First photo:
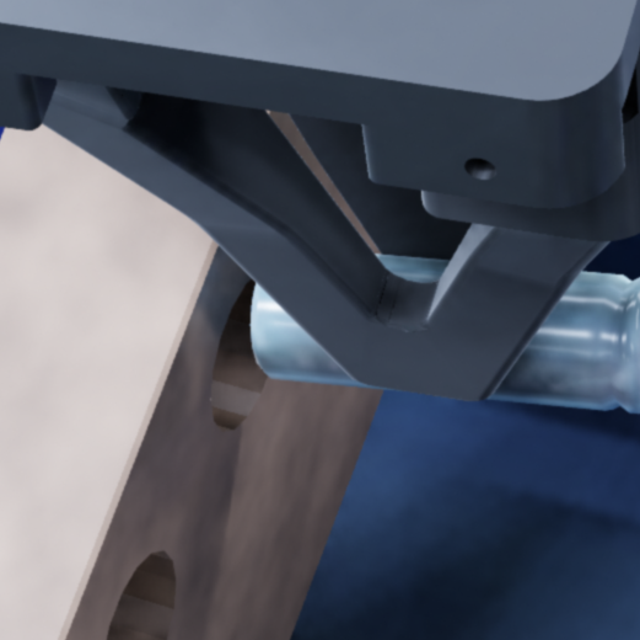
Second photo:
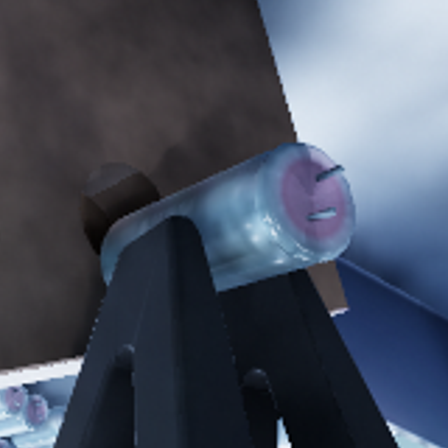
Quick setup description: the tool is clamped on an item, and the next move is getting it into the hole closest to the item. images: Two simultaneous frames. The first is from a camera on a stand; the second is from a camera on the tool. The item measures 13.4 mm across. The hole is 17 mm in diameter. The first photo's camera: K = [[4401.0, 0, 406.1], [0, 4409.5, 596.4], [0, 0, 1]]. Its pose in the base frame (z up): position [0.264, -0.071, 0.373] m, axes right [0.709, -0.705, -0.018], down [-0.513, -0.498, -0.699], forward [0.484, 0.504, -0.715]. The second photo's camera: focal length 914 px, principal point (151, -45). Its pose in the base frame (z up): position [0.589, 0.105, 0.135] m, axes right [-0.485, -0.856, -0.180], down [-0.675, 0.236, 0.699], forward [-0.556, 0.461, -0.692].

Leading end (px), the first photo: (271, 311)
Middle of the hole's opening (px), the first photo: (246, 351)
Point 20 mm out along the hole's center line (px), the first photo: (424, 402)
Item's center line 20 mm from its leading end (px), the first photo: (459, 328)
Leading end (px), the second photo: (138, 262)
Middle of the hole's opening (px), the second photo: (126, 217)
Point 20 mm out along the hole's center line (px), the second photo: (211, 176)
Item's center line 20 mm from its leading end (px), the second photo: (213, 235)
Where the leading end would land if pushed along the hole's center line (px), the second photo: (123, 269)
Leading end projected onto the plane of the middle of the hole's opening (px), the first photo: (237, 302)

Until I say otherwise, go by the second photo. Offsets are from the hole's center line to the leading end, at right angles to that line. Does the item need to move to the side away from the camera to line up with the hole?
Yes

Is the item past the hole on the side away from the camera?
No

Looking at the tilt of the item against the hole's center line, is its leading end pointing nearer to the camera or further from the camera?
Further

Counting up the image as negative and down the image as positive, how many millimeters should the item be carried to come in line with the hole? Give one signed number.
-6.8 mm

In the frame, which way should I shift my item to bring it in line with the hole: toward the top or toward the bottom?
top

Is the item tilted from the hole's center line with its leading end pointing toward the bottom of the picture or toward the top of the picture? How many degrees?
Up, 1°

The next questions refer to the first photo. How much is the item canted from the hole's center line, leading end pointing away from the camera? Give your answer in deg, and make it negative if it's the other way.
1
